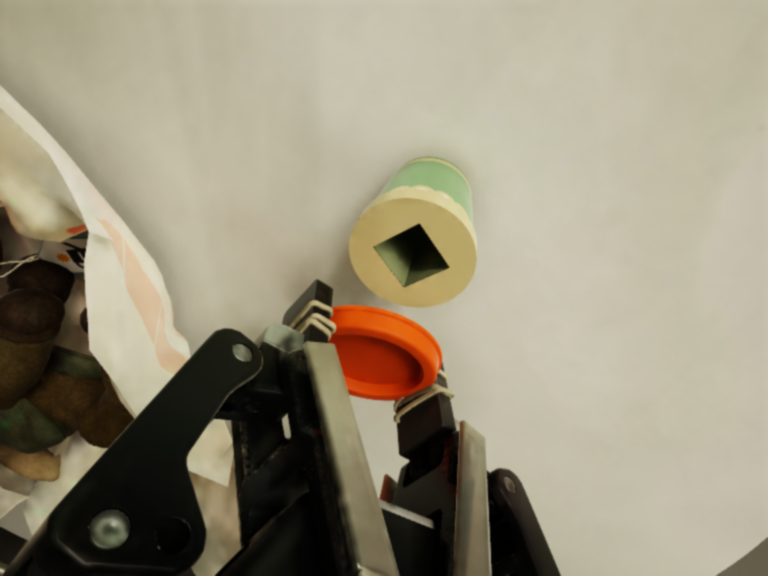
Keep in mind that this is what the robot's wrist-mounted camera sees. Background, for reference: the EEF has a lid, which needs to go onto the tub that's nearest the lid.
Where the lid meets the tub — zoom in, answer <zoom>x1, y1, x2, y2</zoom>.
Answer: <zoom>240, 110, 550, 420</zoom>
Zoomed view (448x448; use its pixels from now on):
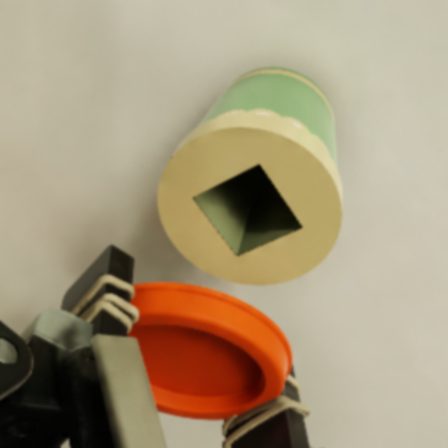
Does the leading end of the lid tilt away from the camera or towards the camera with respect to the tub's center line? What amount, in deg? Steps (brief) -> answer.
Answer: If it were straight, the lid would be seen about 46° from end-on
It's seen about 58° from end-on
Its back end leans 58 - 46 = 12° away from the camera, so its leading end points towards the camera
Answer: Towards, 12°
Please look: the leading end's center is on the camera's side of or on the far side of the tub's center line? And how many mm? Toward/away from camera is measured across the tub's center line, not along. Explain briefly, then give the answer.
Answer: Leading end at (188,346), tub at (247,212)
Gap along the axis ≈ 22.4 mm
Pushed straight on, it lands at (207,290)
Its miss has a component of 85.9 px away from the camera
Scale that way ≈ 3.01 px/mm
Offset = 85.9 / 3.01 = 28.5 mm
Answer: Far side, 28.5 mm
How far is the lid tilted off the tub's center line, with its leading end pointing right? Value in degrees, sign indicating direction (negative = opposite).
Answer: -5
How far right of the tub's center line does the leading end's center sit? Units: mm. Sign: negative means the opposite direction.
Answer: -3.7
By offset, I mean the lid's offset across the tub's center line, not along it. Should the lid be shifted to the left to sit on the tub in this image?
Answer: No
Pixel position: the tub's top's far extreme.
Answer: (224,280)
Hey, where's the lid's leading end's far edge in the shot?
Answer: (173,393)
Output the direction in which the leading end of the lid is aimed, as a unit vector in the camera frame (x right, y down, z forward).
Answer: [0.17, -0.76, 0.63]
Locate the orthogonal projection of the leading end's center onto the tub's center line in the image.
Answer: (231,266)
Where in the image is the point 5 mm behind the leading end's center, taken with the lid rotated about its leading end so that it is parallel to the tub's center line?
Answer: (184,360)
